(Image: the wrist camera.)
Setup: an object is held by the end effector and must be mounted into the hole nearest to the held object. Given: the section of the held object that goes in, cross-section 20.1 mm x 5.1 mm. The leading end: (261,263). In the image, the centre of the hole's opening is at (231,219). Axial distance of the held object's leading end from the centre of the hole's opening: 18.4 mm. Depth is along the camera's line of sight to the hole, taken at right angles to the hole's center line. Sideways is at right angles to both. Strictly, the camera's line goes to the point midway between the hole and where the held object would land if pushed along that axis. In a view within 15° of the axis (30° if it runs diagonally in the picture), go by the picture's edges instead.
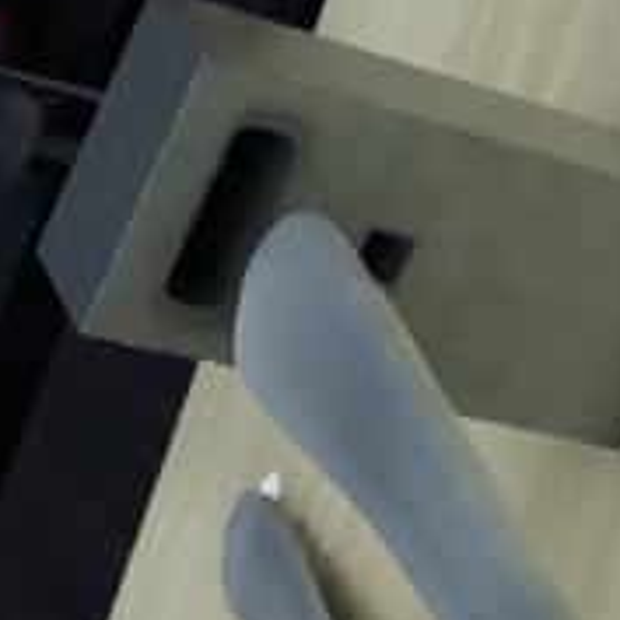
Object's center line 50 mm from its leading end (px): (435,512)
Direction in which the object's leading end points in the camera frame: [-0.41, -0.38, 0.83]
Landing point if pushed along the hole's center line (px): (211,189)
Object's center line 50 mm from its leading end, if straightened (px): (433,516)
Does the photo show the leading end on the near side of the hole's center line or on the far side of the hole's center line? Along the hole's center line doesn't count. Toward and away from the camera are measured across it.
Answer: Near side
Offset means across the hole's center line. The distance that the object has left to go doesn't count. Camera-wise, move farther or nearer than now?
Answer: Farther
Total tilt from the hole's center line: 1°
